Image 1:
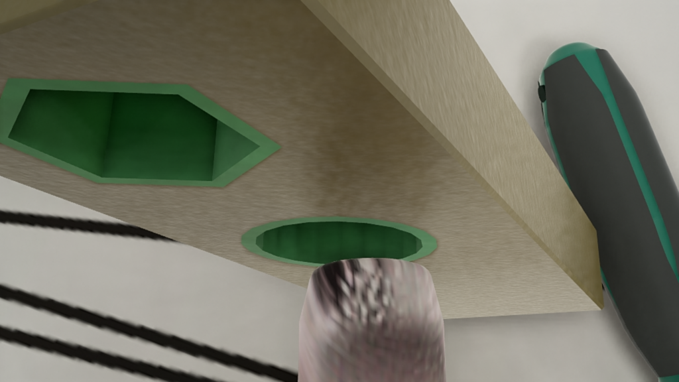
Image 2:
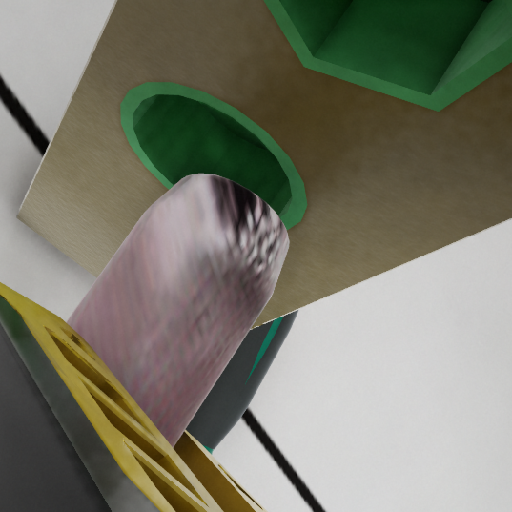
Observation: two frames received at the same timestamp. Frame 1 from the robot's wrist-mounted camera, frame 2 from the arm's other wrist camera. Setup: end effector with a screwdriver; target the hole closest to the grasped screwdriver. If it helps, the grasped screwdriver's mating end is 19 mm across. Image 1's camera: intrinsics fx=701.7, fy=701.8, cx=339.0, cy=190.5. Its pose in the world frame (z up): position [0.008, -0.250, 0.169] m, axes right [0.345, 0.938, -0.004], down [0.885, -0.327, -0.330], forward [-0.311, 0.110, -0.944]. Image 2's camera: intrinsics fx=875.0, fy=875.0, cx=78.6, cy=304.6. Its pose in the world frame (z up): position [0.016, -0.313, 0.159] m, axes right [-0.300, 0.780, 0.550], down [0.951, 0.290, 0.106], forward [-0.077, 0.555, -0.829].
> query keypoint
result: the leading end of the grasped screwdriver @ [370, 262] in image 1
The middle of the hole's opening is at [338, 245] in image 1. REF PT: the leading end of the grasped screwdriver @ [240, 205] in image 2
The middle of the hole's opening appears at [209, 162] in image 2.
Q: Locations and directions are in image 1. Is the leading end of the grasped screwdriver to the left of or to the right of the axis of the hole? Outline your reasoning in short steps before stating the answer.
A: Leading end at [370, 262], hole at [338, 245]
Gap along the axis ≈ 3.7 mm
Pushed straight in, it lands at [370, 236]
Its miss has a component of 31.7 px to the right
Scale that way ≈ 7.06 px/mm
Offset = 31.7 / 7.06 = 4.5 mm
Final answer: right
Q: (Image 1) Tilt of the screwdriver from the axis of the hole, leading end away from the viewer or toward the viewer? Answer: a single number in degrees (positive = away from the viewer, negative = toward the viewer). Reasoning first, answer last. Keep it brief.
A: If it were straight, the screwdriver would be seen about 77° from end-on
It's seen about 78° from end-on
Its tail end leans 78 - 77 = 1° away from the viewer, so its leading end points toward the viewer
Final answer: -1
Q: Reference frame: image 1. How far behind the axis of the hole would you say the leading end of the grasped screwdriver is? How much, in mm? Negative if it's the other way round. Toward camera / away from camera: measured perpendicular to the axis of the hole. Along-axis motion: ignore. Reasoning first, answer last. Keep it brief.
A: Image 1: leading end at [370, 262], hole at [338, 245]
Image 2: leading end at [240, 205], hole at [209, 162]
Let g be the gap along the axis, d the offset away from image 1's camera, and s the offset to the right in image 1
s ≈ 4.5 mm
In image 1 it looks 2.2 mm out along the axis: 0.97 g + 0.26 d - 0.01 s = 2.2
In image 2 it looks 6.5 mm across the axis (right is positive): -0.52 d + 0.85 s = 6.5
Solving: g = 3.7 mm, d = -5.1 mm
Final answer: -5.1
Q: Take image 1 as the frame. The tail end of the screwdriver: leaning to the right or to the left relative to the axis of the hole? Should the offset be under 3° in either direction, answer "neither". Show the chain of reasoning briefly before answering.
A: Leading end at [370, 262]
10 mm back along its center line: [371, 336]
If it were straight, that would be at [370, 336]
The difference has a component of 1.5 px to the right
At about 7.59 px/mm, that's 1.5 / 7.59 = 0.2 mm
Its tail end leans asin(0.2 / 10) = 1° that way, so its leading end points to the left
Final answer: neither
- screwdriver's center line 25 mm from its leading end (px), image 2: [133, 362]
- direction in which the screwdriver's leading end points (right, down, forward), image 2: [0.56, -0.79, 0.25]
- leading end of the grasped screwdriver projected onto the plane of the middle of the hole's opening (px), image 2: [254, 184]
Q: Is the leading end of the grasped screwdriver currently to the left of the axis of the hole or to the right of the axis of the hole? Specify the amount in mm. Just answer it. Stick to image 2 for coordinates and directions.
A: right, 6.5 mm
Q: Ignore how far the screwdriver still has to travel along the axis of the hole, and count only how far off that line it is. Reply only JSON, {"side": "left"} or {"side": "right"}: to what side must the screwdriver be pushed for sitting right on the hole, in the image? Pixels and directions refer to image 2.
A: {"side": "left"}
